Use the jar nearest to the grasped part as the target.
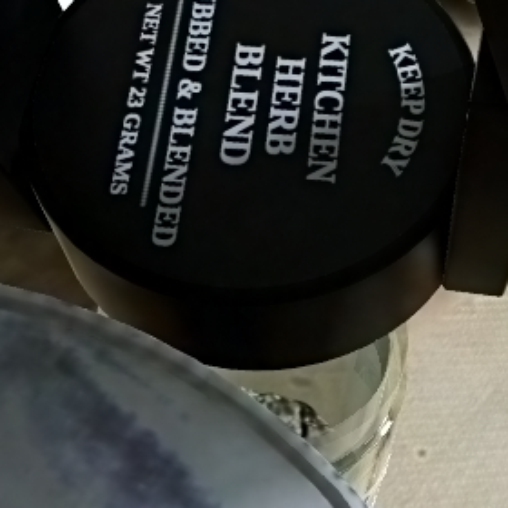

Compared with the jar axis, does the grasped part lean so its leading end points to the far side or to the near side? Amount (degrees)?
10 deg to the far side
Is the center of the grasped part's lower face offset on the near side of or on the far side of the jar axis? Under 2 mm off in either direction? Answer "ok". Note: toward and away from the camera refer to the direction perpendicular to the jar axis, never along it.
ok
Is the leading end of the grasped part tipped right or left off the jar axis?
Right
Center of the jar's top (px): (256, 323)
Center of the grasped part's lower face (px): (266, 185)
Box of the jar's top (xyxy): [97, 212, 407, 453]
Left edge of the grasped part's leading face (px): (58, 181)
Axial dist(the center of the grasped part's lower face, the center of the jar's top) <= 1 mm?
No
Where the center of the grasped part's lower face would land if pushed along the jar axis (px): (257, 325)
